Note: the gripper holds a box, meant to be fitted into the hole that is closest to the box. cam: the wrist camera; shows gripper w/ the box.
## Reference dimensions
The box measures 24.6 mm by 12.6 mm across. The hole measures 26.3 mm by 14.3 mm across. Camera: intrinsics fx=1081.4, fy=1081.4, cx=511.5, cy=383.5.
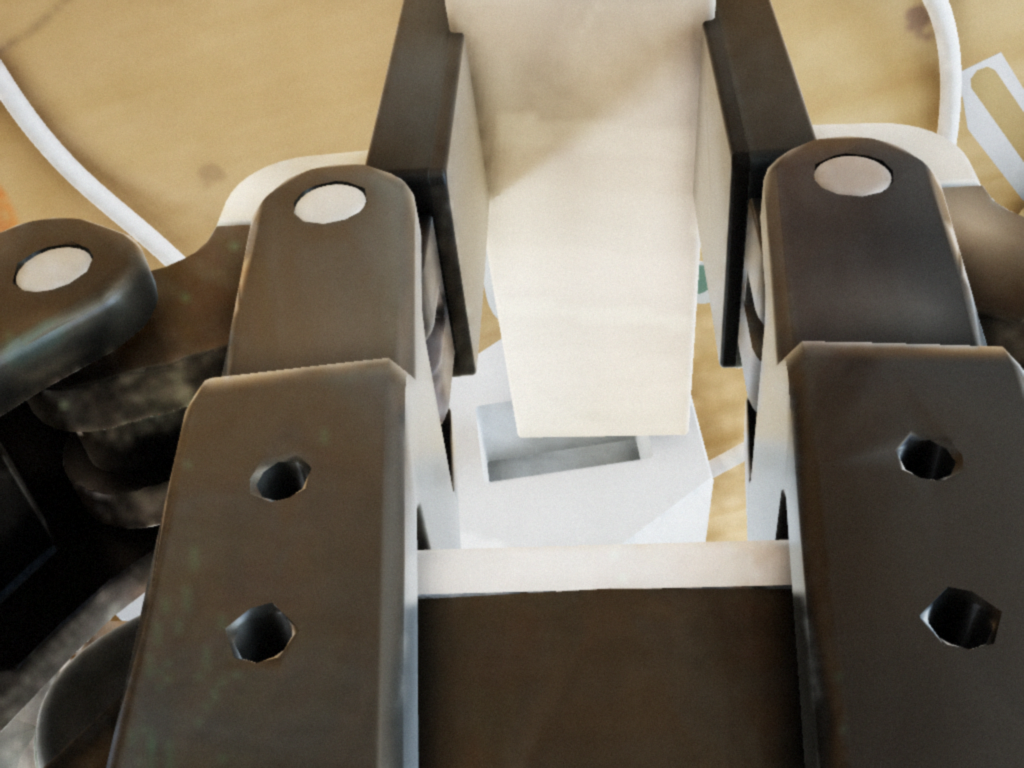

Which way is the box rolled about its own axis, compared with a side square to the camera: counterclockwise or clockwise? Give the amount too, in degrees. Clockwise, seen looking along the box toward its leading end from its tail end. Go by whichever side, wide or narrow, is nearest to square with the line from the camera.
Clockwise, 2°
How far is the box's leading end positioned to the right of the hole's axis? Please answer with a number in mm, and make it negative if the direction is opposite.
6.4
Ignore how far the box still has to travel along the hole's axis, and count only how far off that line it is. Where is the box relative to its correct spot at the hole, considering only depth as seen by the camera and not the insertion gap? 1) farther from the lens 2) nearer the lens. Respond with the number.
2
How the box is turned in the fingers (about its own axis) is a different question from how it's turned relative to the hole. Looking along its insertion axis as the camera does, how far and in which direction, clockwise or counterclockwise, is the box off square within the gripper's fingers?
It's 2° clockwise off square in the fingers.
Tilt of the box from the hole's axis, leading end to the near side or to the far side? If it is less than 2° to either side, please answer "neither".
neither
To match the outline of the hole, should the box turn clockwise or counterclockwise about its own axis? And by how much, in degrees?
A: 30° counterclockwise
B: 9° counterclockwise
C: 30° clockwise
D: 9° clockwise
B
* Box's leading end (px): (602, 402)
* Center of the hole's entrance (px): (562, 431)
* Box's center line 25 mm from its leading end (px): (596, 291)
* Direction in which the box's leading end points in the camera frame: [0.10, 0.58, 0.81]
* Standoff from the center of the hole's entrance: 10.2 mm
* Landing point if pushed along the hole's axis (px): (603, 438)
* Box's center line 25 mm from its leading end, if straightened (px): (598, 295)
